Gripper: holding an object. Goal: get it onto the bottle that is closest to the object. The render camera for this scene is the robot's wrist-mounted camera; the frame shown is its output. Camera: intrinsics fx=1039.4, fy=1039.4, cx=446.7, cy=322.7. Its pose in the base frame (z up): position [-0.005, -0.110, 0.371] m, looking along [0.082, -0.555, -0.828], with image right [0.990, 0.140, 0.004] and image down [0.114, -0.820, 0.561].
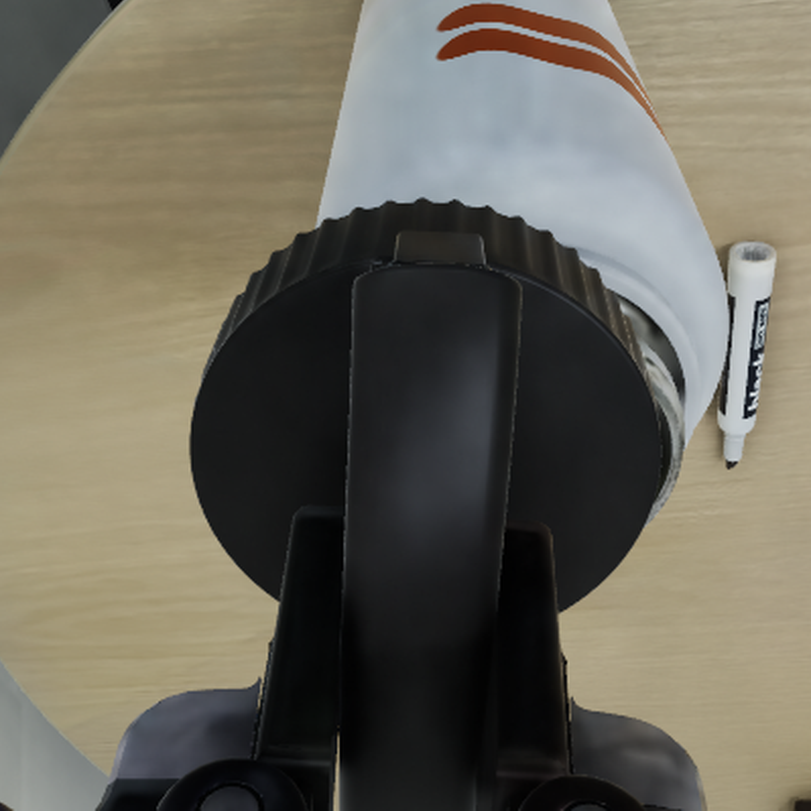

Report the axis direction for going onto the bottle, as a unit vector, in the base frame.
[0.00, 0.00, -1.00]
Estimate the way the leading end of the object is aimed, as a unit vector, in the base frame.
[0.03, -0.13, -0.99]
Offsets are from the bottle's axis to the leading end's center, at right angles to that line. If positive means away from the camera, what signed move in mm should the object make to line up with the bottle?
+24 mm
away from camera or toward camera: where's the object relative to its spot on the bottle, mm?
toward camera, 24 mm
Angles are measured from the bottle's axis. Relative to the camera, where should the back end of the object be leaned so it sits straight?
Away from the camera
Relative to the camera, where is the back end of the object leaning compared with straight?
Toward the camera
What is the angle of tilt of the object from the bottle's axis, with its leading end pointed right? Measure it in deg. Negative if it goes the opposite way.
0
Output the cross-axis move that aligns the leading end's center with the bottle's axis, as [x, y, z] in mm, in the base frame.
[19.9, -20.3, 0.0]
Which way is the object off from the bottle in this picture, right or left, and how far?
Left, 16 mm
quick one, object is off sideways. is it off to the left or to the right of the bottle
to the left
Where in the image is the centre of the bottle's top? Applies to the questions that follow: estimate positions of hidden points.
(523, 465)
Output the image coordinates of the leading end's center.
(428, 398)
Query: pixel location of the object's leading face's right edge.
(644, 390)
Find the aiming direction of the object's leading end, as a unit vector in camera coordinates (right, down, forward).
[0.01, -0.44, 0.90]
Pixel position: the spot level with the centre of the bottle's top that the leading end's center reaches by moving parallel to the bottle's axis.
(429, 364)
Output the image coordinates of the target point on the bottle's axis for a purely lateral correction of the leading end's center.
(527, 502)
